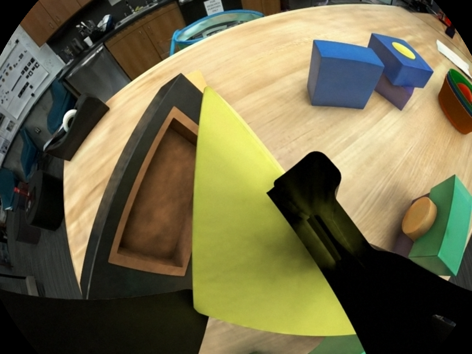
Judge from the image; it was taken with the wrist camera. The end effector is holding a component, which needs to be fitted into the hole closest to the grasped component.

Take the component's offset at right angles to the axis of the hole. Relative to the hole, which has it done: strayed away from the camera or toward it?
toward

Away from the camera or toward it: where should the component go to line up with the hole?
Away from it

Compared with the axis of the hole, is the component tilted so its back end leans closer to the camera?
No

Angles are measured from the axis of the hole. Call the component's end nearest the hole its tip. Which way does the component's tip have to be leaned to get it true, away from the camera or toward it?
Away

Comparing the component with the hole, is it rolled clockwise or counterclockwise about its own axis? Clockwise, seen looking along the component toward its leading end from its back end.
Counterclockwise

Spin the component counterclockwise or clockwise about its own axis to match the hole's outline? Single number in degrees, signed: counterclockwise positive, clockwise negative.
-28

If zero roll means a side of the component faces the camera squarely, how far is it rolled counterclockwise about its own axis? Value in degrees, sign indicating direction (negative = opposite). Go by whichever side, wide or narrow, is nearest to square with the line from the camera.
17

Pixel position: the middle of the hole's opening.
(174, 197)

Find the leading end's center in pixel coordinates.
(217, 204)

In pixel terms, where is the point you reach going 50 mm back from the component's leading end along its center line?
(351, 222)

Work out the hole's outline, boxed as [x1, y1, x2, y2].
[116, 116, 221, 267]

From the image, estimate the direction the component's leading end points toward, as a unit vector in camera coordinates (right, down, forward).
[-0.96, -0.12, 0.24]

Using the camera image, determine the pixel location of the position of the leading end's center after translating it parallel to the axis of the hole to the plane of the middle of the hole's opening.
(169, 194)

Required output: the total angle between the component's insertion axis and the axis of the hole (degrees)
27 degrees
